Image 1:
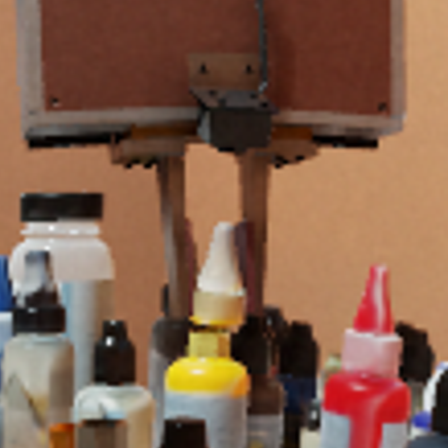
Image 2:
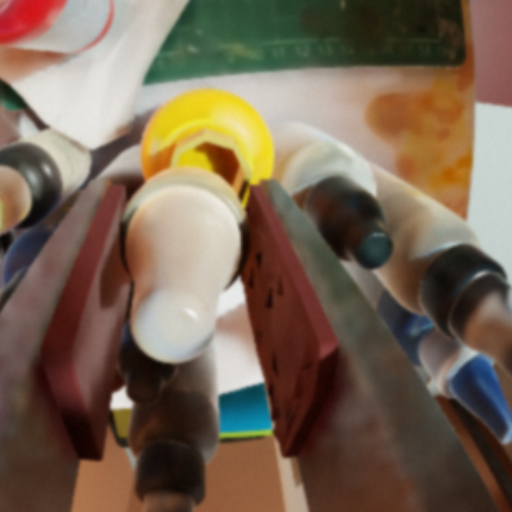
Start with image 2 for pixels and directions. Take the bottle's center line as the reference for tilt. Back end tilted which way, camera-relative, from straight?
Toward the camera.

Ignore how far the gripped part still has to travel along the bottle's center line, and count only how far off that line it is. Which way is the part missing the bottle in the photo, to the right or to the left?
It's missing it to the left.

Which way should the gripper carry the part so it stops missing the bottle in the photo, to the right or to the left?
It should carry it to the right.

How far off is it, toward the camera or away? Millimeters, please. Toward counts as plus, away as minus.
-8.3 mm
